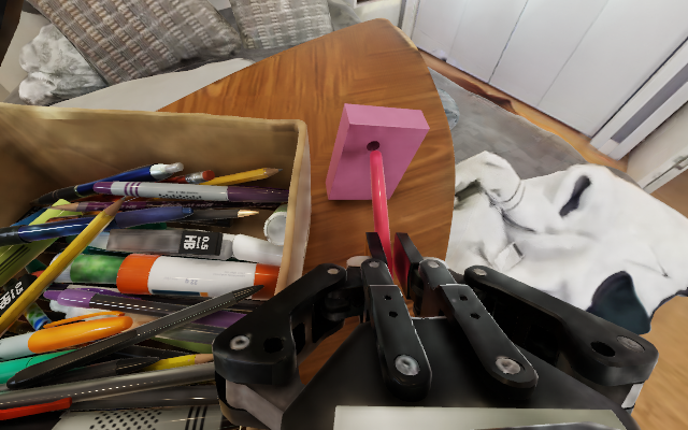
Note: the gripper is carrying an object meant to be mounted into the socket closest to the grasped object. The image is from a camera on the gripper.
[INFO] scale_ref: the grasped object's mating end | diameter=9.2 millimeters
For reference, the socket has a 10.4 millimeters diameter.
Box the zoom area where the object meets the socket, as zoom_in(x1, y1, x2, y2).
zoom_in(340, 100, 450, 210)
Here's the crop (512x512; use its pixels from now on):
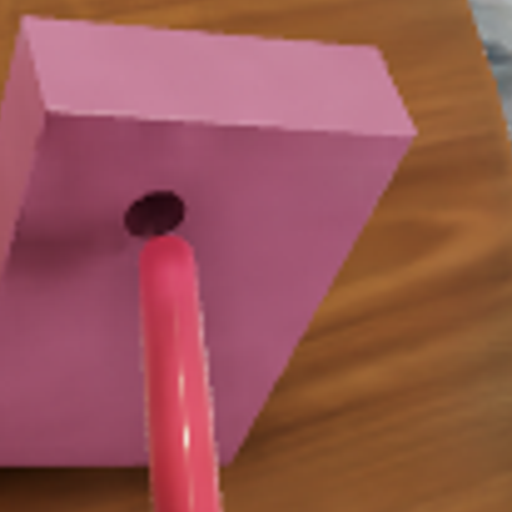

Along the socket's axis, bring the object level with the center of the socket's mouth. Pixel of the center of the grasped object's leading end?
(155,215)

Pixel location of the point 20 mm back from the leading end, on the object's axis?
(173,345)

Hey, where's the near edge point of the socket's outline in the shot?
(148,193)

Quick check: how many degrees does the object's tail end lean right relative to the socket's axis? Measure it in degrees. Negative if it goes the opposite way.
-9

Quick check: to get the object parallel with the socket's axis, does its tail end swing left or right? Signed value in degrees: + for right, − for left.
9

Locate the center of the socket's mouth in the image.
(154,215)

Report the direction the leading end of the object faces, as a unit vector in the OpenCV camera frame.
[0.00, -0.85, 0.52]

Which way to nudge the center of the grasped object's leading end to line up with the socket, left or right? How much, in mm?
0 mm

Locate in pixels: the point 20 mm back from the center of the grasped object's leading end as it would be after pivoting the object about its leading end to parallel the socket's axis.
(193,342)

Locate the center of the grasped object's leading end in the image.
(165,247)
